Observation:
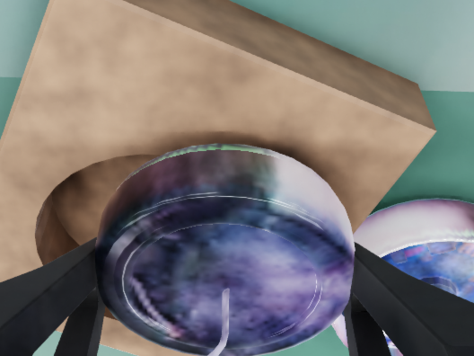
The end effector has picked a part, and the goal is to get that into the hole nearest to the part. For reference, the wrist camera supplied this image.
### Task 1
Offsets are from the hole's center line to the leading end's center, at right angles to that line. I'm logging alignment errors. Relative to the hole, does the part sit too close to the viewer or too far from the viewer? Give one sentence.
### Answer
It sits too close to the viewer.

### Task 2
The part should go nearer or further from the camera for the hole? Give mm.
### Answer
Further, 13.8 mm.

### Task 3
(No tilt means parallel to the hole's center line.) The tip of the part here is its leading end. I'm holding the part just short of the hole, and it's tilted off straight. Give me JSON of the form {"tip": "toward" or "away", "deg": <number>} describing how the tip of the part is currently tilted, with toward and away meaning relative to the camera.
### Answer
{"tip": "toward", "deg": 3.4}

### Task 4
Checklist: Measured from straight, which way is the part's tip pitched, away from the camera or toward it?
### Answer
The tip is pitched 3.4° toward the camera.

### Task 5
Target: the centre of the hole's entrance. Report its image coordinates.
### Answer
(156, 249)

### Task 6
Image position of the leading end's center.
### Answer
(224, 232)

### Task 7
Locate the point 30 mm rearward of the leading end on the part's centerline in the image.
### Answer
(222, 334)

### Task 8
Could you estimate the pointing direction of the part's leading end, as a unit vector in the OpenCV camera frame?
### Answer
[0.03, -0.61, 0.79]

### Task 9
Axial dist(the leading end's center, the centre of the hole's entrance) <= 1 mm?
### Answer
No

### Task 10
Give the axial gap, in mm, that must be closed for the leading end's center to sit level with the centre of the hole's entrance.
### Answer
5.3 mm

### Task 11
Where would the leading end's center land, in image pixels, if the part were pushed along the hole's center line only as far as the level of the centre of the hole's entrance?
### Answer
(225, 218)
